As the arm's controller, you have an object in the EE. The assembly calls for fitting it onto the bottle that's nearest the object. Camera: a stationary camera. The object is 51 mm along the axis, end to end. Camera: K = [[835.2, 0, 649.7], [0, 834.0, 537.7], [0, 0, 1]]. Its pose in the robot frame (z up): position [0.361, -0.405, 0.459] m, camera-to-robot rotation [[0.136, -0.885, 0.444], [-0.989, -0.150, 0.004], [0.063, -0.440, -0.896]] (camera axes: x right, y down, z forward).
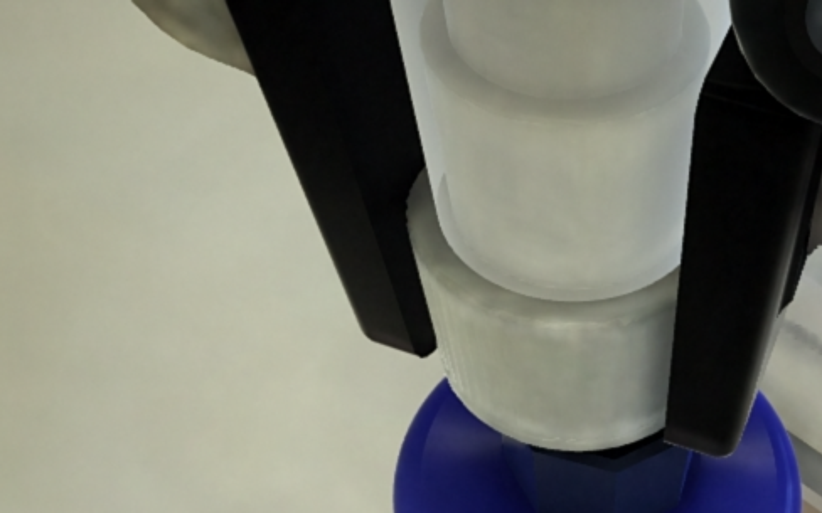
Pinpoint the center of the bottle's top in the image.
[603, 379]
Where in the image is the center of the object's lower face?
[578, 335]
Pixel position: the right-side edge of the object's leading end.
[715, 336]
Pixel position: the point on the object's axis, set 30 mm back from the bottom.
[566, 48]
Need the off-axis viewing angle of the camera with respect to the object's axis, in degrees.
39.9°
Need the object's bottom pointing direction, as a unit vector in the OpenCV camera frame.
[-0.05, 0.44, 0.90]
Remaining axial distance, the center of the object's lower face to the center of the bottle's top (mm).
2.8 mm
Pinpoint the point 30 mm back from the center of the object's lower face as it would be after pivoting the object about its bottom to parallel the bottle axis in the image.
[573, 49]
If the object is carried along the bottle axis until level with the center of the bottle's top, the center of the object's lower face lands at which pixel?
[579, 352]
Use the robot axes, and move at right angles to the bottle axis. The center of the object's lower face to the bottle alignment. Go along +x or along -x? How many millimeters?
-x, 2.9 mm
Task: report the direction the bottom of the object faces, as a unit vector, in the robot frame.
[0.00, -0.01, -1.00]
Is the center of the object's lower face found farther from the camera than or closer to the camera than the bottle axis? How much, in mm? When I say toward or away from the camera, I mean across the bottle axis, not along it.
farther, 3.3 mm
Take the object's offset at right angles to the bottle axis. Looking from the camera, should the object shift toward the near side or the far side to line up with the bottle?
Near side
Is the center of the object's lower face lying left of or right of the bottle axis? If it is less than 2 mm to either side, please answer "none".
left
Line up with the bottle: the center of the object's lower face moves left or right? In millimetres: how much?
right, 2.5 mm
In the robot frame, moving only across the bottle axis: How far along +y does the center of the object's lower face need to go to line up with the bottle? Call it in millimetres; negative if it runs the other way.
-3.0
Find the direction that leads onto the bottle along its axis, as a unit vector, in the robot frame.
[0.00, 0.00, -1.00]
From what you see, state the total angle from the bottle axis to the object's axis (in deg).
0.8°
